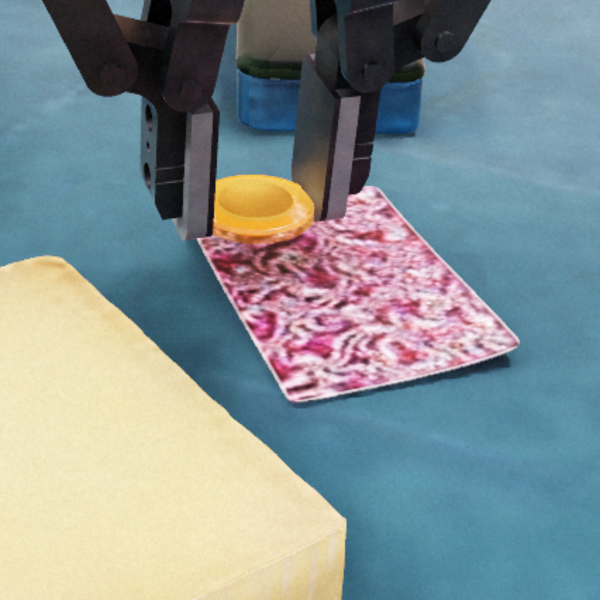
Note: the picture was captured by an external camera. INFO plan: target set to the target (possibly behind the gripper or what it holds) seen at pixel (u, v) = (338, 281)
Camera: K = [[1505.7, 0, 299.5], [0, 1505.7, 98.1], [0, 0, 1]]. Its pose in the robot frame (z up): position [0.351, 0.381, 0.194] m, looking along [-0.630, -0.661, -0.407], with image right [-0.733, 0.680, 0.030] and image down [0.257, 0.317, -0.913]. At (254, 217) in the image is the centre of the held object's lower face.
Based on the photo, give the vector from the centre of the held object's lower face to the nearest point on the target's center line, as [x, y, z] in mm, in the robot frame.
[-9.5, 21.0, 0.0]

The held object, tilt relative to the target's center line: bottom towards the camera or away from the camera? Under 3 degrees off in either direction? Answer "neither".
neither

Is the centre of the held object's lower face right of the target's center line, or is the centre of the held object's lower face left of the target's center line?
left

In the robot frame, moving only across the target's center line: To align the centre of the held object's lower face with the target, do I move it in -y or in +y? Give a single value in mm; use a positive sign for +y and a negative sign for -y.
21.0

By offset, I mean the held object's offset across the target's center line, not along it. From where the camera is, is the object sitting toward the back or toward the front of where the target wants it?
back

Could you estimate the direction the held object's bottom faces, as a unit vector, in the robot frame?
[0.01, -0.01, -1.00]

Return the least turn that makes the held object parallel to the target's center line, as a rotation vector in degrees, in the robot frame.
[1, 1, 0]
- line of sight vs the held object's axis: 61.3 degrees
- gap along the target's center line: 12.2 mm
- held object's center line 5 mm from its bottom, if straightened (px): (254, 200)
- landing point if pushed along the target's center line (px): (253, 260)
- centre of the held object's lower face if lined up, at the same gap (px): (340, 237)
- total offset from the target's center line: 23.0 mm
